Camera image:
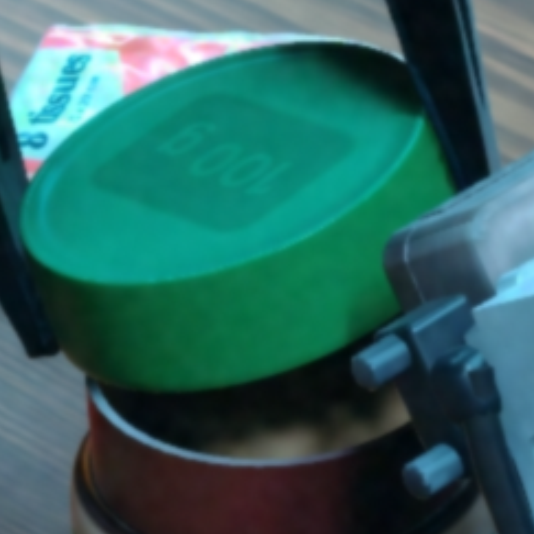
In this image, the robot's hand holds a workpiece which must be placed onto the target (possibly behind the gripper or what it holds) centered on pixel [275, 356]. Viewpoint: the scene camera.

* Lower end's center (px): [260, 263]
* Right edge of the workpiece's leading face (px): [468, 202]
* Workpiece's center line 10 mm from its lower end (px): [240, 210]
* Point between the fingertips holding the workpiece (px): [260, 269]
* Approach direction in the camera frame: [0.06, 0.85, 0.53]
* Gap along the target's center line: 1.00 cm
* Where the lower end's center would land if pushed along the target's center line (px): [263, 317]

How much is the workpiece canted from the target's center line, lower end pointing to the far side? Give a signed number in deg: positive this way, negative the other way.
-1

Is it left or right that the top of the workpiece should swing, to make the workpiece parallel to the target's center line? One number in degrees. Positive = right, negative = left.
15

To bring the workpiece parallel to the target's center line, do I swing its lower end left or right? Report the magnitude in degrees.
Left, 15°

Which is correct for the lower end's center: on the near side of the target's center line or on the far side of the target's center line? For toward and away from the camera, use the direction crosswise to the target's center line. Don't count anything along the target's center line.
Far side

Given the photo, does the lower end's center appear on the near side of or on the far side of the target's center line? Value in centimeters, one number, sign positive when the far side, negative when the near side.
1.15

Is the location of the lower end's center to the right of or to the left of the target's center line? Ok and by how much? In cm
Left, 0.14 cm

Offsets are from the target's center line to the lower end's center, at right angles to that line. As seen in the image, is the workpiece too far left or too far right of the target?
Too far left
